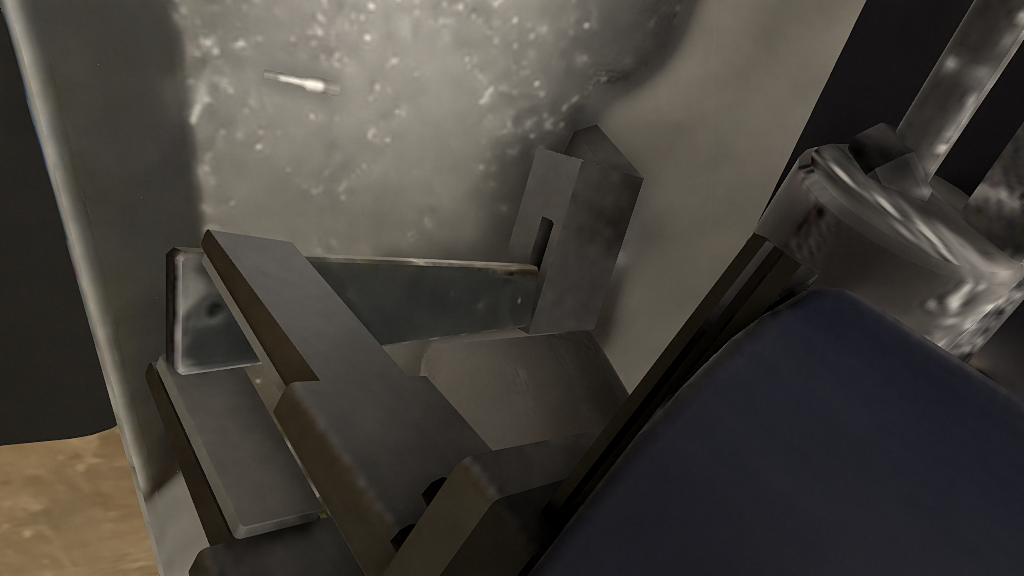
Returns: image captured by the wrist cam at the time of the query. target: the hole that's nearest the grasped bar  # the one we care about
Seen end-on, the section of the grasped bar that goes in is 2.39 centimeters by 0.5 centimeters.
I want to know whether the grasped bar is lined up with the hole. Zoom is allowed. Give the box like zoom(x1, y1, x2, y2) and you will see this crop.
zoom(290, 150, 600, 460)
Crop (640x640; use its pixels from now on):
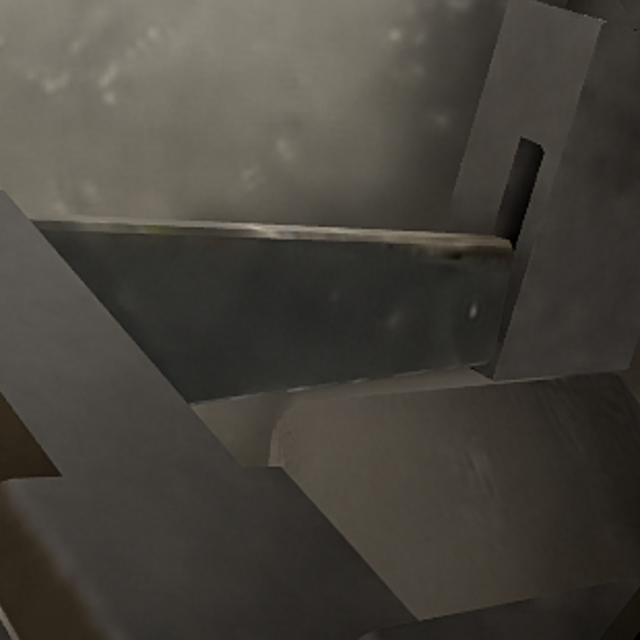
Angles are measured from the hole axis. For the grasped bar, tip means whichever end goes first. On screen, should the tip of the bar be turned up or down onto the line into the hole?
down
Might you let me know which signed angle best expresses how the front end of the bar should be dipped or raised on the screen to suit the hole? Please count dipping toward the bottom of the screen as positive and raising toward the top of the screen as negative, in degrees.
+2°
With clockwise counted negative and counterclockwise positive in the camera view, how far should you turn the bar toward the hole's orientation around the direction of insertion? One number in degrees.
-7°
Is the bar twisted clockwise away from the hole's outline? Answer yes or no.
No
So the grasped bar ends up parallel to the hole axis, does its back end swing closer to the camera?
No
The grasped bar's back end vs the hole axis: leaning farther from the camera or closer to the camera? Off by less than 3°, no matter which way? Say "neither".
neither
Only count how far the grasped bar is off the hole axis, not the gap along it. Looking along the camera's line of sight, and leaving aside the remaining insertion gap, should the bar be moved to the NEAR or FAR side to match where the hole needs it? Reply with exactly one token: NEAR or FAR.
NEAR
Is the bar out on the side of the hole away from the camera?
Yes
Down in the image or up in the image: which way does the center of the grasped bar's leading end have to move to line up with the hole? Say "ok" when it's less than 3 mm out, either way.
Up
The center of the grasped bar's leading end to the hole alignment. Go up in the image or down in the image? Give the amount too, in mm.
17 mm up
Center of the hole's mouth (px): [513, 206]
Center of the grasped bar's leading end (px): [497, 299]
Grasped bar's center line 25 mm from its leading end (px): [410, 304]
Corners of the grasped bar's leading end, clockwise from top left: [496, 236], [519, 241], [497, 361], [475, 354]
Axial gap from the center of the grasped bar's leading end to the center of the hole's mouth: 2 mm
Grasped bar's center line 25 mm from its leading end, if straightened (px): [406, 299]
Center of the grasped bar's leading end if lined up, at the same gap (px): [506, 206]
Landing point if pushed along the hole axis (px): [504, 298]
